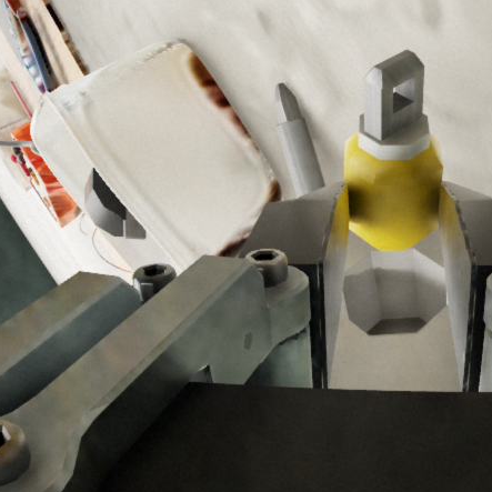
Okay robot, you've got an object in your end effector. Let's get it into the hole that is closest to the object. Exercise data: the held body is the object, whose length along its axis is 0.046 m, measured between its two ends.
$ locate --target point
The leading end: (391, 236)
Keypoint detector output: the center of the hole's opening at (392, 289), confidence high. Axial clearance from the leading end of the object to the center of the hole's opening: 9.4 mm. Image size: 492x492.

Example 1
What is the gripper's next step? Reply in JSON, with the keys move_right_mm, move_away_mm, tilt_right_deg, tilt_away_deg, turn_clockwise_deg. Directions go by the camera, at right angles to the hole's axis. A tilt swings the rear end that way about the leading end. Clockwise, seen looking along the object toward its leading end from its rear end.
{"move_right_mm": -1.3, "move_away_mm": -8.0, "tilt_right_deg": -7, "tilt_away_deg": 0, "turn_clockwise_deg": 0}
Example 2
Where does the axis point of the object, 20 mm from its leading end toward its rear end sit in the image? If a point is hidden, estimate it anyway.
(392, 168)
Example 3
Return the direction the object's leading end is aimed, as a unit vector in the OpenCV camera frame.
[0.08, 0.69, 0.72]
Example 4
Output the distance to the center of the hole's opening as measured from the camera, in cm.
15.5 cm
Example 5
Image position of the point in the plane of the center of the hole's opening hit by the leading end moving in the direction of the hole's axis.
(394, 263)
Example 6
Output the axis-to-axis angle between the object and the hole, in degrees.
7°
